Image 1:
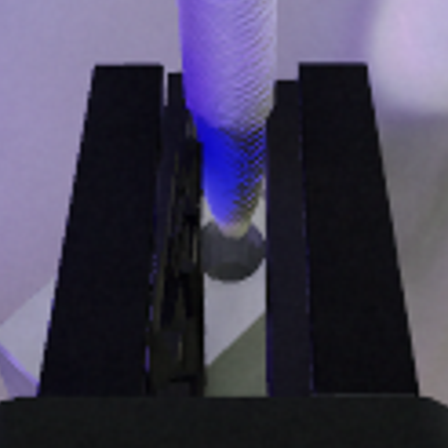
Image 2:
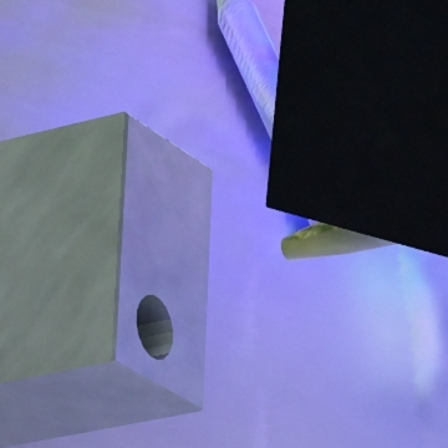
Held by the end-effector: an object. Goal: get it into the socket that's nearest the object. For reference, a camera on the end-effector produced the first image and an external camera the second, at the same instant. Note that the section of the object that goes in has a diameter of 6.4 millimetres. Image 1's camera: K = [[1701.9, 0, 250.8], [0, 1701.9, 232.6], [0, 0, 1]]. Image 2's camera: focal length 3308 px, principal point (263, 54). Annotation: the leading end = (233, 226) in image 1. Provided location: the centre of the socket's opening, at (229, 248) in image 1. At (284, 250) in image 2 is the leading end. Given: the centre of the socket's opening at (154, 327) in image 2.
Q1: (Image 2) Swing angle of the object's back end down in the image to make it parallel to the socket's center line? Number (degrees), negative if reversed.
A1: 3
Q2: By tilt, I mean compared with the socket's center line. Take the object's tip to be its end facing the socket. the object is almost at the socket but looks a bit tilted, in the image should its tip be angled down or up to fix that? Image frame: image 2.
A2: its tip should be angled up.
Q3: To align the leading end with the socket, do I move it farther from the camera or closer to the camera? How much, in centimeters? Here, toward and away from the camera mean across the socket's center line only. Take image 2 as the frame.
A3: Farther, 0.27 cm
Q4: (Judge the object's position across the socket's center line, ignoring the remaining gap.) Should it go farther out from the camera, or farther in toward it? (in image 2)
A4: Farther out from the camera, 2.7 mm.
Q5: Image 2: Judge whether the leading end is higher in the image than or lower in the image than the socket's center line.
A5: Higher
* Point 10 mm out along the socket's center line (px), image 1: (229, 216)
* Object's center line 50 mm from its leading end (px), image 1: (229, 18)
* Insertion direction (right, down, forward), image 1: [-0.02, 0.39, 0.92]
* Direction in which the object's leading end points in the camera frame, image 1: [0.00, 0.34, 0.94]
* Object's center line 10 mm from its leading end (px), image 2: (347, 232)
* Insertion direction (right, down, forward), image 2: [-0.85, 0.21, 0.49]
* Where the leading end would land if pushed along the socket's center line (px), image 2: (134, 281)
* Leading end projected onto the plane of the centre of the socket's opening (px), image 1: (232, 302)
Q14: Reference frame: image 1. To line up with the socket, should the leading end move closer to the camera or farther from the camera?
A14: Farther
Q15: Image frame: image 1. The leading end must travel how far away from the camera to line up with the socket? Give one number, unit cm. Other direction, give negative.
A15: 0.72
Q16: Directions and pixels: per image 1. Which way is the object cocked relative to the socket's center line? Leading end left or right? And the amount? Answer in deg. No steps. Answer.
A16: Right, 1°
